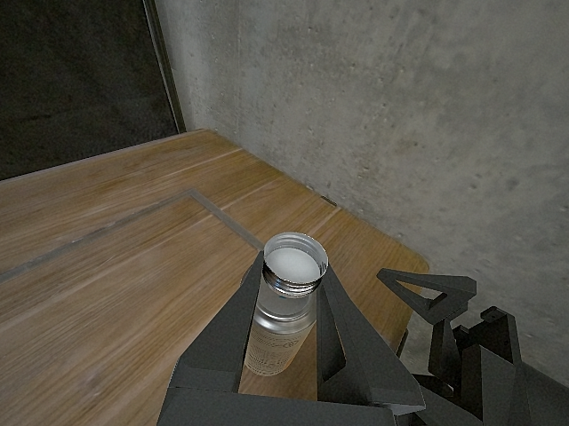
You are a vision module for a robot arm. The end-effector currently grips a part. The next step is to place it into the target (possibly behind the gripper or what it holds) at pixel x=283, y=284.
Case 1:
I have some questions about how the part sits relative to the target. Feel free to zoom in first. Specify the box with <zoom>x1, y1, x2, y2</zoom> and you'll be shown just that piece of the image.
<zoom>210, 230, 360, 380</zoom>
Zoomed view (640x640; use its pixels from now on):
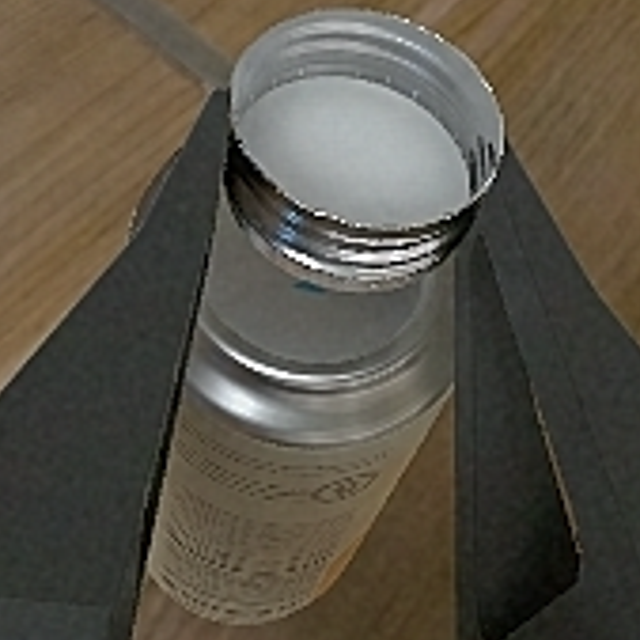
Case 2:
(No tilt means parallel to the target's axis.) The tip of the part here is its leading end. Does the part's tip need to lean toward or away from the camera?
It needs to lean away from the camera.
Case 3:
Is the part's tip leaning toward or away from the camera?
It's leaning toward the camera.
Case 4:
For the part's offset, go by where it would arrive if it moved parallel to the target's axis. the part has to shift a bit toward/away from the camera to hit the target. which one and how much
away, 8.0 mm
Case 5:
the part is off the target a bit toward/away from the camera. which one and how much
toward, 8.0 mm
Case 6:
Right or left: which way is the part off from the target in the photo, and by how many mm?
Right, 2.5 mm
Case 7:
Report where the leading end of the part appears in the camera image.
[346, 180]
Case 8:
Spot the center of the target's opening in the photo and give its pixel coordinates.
[314, 234]
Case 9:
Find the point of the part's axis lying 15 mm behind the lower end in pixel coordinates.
[365, 115]
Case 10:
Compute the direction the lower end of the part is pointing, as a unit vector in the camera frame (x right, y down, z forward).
[-0.16, 0.77, 0.62]
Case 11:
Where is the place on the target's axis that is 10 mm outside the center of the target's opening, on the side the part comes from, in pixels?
[322, 204]
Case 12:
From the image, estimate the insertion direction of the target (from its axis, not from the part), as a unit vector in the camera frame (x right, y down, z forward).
[-0.14, 0.72, 0.68]
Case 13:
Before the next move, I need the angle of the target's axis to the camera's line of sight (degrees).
30 degrees
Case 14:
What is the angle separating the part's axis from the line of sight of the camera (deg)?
38 degrees
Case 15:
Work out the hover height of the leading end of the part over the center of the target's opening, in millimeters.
31.4 mm
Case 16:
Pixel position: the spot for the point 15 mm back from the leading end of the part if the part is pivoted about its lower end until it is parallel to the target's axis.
[363, 122]
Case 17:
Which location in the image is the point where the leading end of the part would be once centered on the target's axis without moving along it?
[342, 133]
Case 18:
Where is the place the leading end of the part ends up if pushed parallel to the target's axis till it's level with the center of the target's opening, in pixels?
[316, 279]
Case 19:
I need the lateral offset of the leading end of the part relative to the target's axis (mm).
8.4 mm
